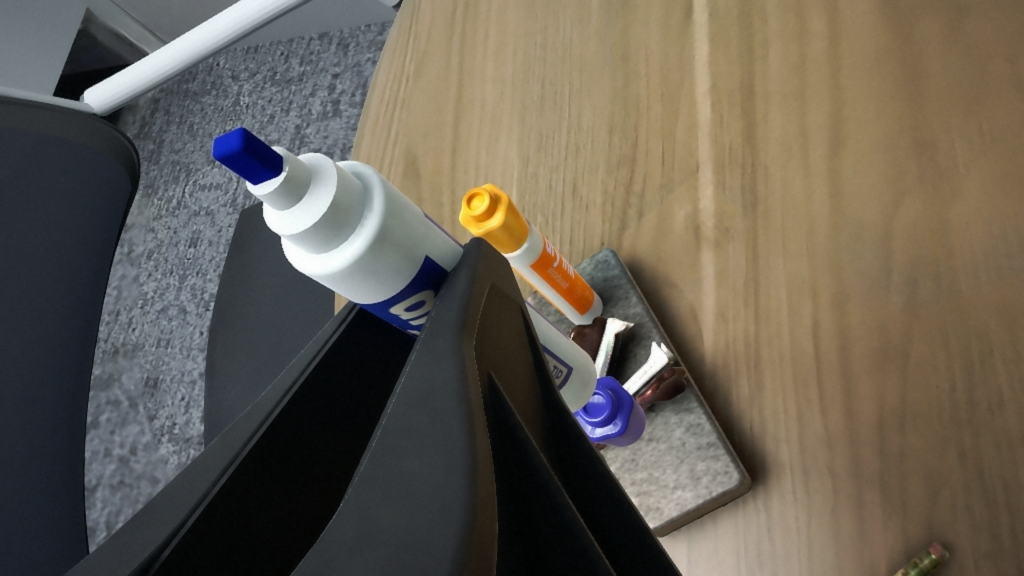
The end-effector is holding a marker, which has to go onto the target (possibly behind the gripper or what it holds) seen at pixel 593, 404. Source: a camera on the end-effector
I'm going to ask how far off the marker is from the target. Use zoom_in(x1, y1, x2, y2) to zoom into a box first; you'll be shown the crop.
zoom_in(510, 330, 660, 480)
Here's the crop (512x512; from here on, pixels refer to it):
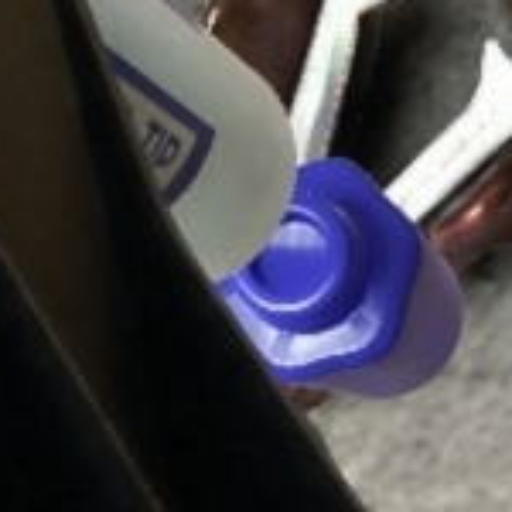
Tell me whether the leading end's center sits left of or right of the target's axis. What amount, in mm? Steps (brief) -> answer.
Leading end at [180, 170], target at [286, 252]
Gap along the axis ≈ 32.0 mm
Pushed straight on, it lands at [313, 257]
Its miss has a component of 27.1 px right
Scale that way ≈ 11.68 px/mm
Offset = 27.1 / 11.68 = 2.3 mm
Final answer: right, 2.3 mm
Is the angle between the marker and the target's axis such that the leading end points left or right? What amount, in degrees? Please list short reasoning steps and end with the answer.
Leading end at [180, 170]
10 mm back along its center line: [129, 134]
If it were straight, that would be at [130, 137]
The difference has a component of 1.4 px left
At about 13.84 px/mm, that's 1.4 / 13.84 = 0.1 mm
Its tail end leans asin(0.1 / 10) = 1° that way, so its leading end points right
Final answer: right, 1 degree
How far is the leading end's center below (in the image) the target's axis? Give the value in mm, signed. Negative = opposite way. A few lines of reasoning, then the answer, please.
Leading end at [180, 170], target at [286, 252]
Gap along the axis ≈ 32.0 mm
Pushed straight on, it lands at [313, 257]
Its miss has a component of 6.8 px down in the image
Scale that way ≈ 12.01 px/mm
Offset = 6.8 / 12.01 = 0.6 mm
Final answer: +0.6
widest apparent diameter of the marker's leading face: 247 px
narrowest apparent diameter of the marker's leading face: 223 px
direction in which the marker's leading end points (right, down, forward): [0.41, 0.36, 0.84]
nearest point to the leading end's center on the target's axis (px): [150, 166]
